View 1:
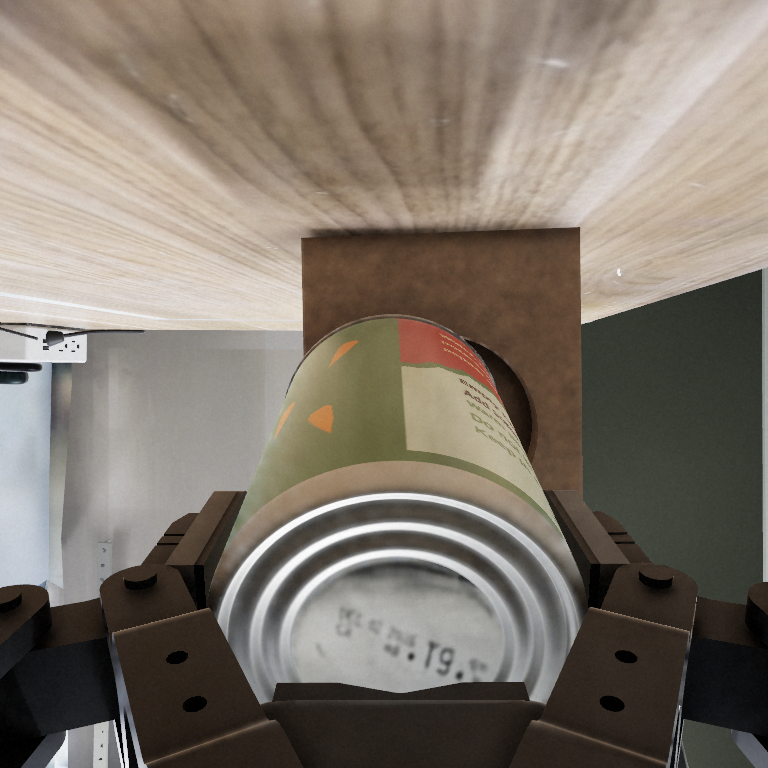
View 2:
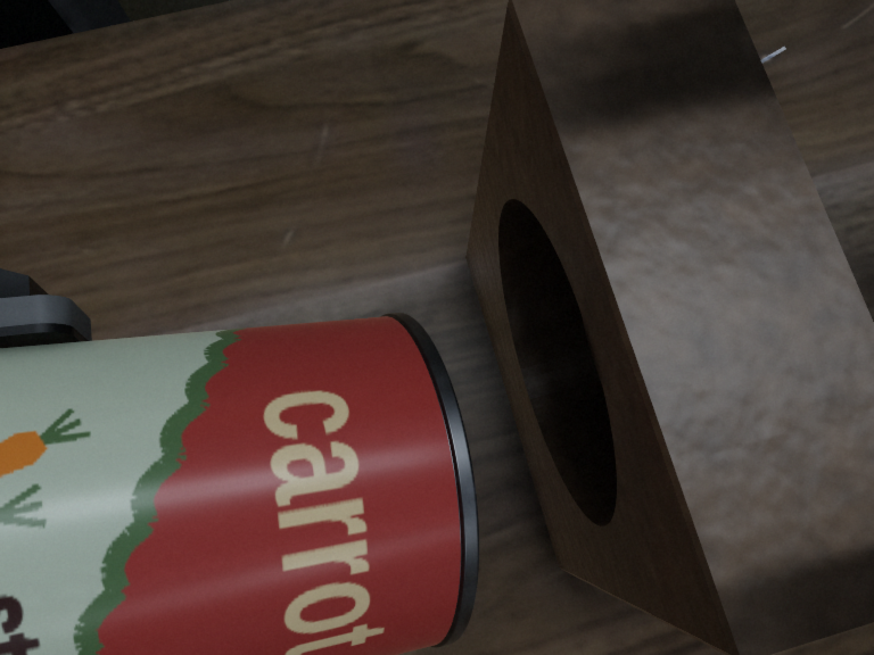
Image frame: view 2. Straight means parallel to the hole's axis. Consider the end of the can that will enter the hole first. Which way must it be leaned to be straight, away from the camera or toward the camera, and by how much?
Toward the camera, 17°
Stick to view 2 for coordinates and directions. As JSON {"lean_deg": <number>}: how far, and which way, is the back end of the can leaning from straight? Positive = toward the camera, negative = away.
{"lean_deg": 17}
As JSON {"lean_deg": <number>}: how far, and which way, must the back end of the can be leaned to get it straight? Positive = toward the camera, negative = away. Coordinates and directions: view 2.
{"lean_deg": -17}
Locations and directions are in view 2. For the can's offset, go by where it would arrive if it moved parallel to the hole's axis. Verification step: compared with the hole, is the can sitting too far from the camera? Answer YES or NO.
YES
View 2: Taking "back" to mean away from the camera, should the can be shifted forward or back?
forward
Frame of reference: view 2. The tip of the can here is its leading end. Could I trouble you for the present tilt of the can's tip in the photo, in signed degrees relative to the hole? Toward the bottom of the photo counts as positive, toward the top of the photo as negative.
+7°
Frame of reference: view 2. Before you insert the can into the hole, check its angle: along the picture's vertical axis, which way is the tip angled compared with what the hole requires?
Down
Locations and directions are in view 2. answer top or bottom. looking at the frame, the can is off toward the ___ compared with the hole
bottom
